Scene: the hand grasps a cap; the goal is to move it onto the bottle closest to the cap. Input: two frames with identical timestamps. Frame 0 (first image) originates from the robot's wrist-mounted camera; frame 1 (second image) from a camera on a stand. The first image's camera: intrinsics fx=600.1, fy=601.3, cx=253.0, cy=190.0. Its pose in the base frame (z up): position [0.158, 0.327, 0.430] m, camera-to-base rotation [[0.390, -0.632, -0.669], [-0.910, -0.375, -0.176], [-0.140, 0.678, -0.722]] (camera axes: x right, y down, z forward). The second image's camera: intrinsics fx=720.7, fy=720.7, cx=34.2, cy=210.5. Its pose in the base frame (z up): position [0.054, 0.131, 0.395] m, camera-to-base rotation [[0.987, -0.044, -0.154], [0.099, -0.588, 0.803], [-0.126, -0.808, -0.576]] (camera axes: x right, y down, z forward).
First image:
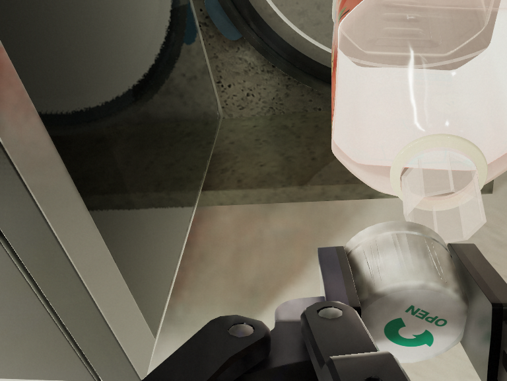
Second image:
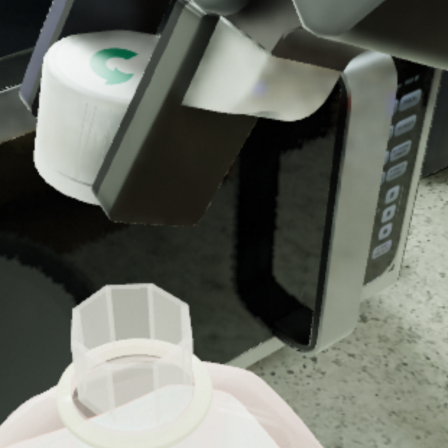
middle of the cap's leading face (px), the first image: (391, 263)
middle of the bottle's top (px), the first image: (445, 218)
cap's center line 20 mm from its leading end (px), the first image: (404, 317)
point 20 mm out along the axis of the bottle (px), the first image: (451, 267)
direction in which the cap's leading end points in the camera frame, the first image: [0.02, -0.58, 0.81]
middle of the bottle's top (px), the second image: (130, 323)
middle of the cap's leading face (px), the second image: (113, 163)
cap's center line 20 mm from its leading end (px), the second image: (125, 75)
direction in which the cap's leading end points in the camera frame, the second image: [-0.04, 0.77, 0.64]
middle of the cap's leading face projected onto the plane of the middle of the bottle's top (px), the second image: (121, 263)
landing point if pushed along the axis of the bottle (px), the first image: (389, 199)
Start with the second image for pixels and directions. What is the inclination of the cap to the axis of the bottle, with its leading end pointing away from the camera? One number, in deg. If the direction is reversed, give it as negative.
4
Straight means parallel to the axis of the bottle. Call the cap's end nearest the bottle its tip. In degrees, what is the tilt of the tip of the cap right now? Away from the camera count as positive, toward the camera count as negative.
+4°
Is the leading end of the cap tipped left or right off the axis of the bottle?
left
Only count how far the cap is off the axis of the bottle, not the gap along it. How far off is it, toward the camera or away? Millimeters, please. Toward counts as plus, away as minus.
-19.0 mm
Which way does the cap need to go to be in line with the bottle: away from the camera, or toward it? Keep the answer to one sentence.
It needs to go toward the camera.
